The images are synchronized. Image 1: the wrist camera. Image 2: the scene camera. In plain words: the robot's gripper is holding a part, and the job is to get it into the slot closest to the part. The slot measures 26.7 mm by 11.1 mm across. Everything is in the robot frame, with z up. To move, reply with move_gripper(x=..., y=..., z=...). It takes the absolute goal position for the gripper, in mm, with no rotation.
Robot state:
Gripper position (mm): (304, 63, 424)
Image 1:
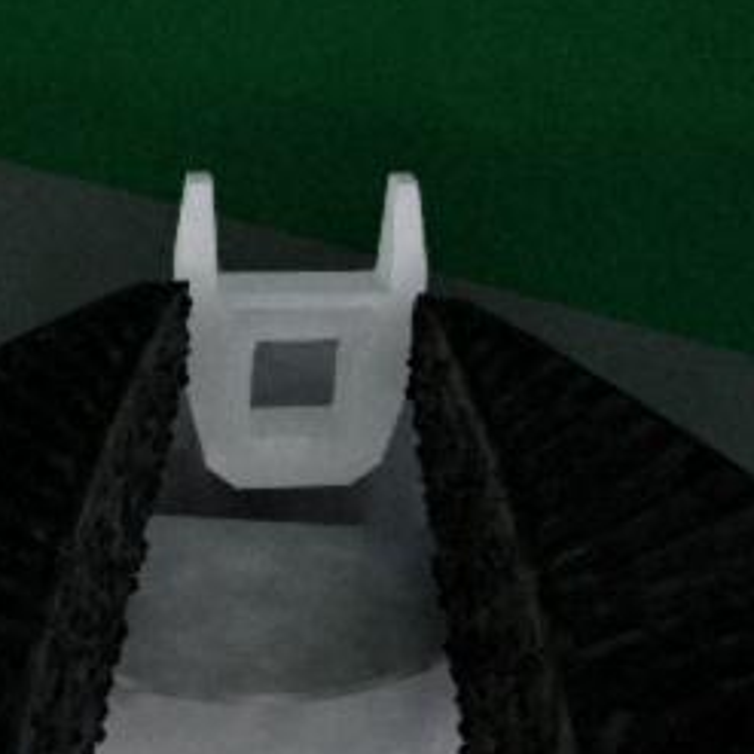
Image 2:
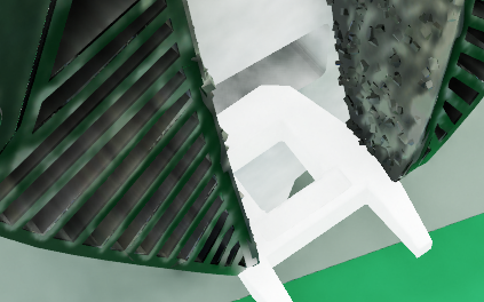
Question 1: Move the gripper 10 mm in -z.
move_gripper(x=304, y=63, z=414)
